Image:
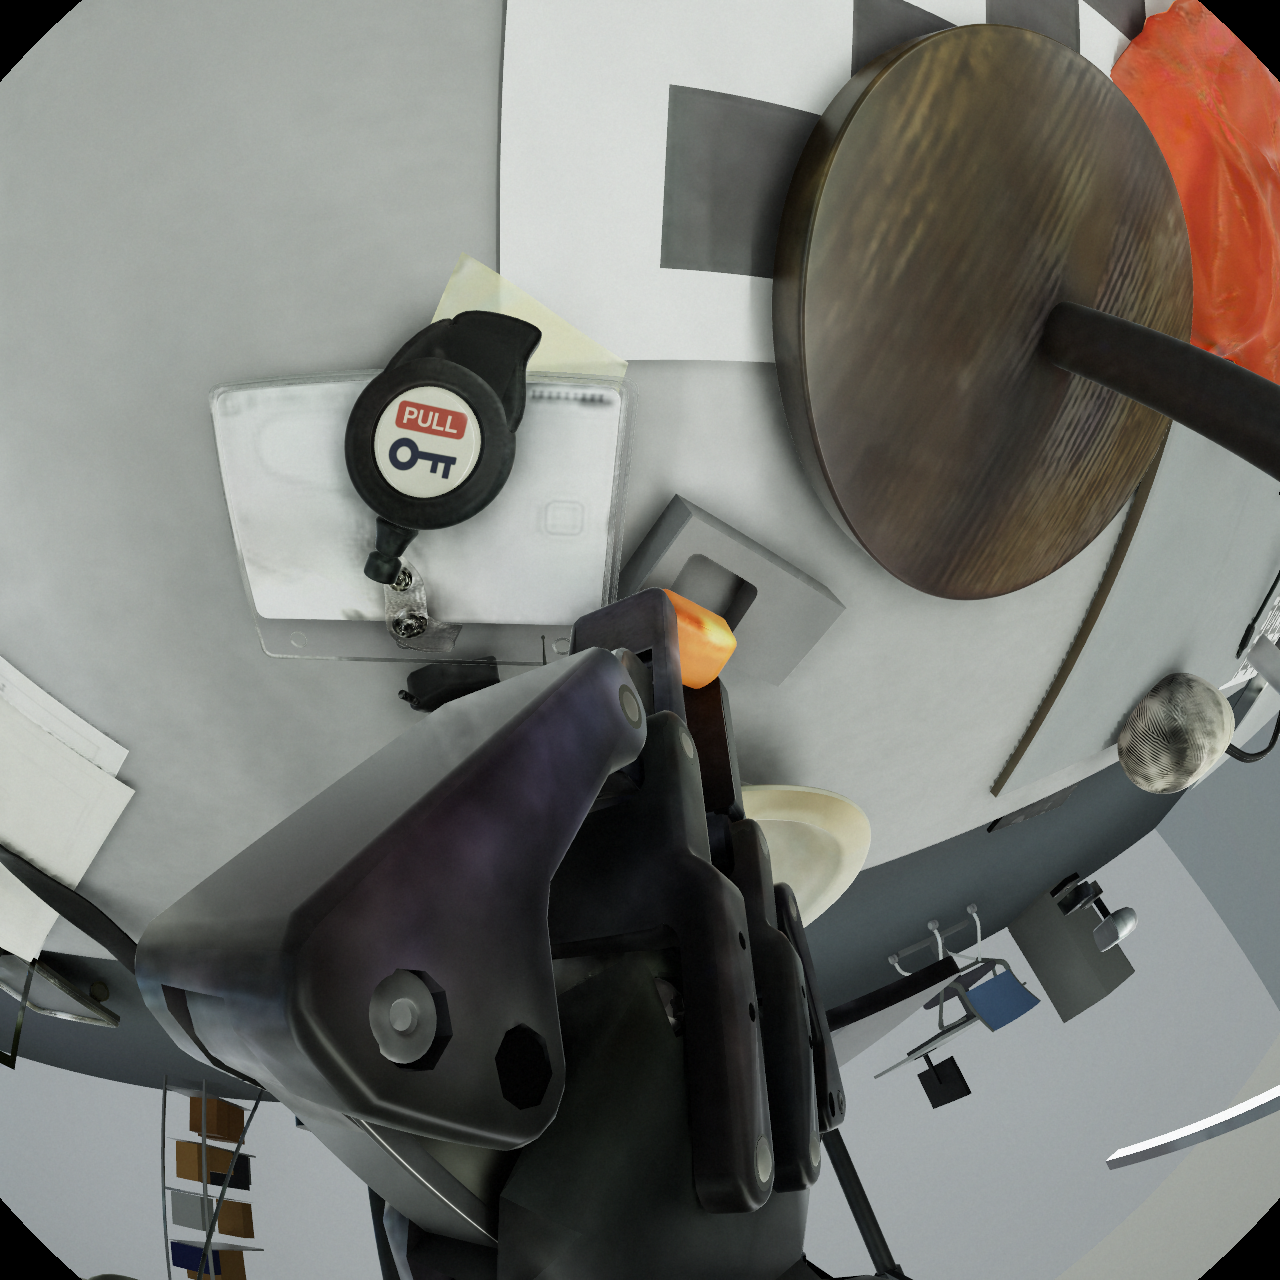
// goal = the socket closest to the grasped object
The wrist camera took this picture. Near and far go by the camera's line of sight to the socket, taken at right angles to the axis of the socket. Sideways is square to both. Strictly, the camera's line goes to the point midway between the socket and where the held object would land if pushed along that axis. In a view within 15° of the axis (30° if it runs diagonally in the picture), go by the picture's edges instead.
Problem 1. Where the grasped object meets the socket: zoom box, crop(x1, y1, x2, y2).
crop(490, 460, 800, 770)
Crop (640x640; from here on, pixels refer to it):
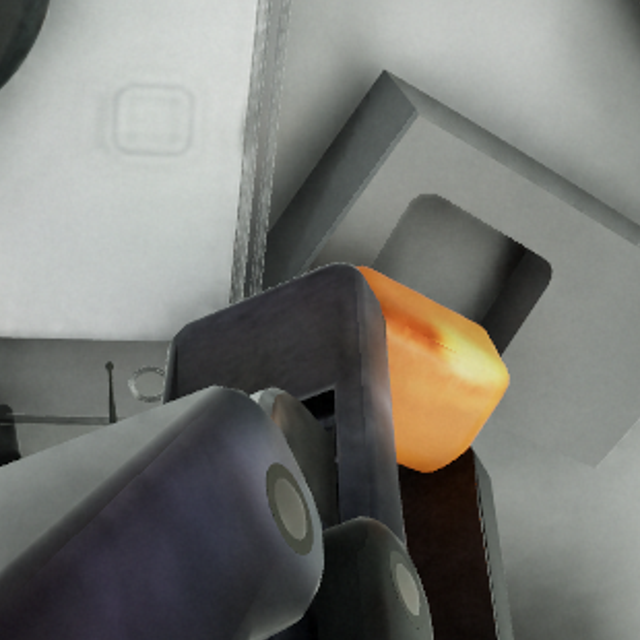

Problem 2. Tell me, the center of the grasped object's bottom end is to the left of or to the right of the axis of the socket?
left

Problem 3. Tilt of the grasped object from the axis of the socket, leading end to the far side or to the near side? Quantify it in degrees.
far side, 0.2°

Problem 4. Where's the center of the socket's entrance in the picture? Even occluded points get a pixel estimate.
(455, 288)

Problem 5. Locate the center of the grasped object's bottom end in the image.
(385, 342)

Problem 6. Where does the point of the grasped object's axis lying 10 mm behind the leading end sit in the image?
(413, 395)

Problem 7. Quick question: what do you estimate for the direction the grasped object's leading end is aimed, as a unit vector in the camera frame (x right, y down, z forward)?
[-0.25, -0.59, 0.77]

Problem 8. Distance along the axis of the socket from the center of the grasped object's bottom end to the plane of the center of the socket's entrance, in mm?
4.8 mm

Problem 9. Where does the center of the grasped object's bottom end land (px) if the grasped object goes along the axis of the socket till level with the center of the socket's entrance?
(373, 318)

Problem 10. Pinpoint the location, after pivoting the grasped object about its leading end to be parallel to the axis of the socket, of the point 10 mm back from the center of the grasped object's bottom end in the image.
(413, 395)

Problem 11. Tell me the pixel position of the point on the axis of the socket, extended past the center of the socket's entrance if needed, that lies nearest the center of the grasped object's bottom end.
(469, 311)

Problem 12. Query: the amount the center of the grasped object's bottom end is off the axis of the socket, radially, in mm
10.3 mm
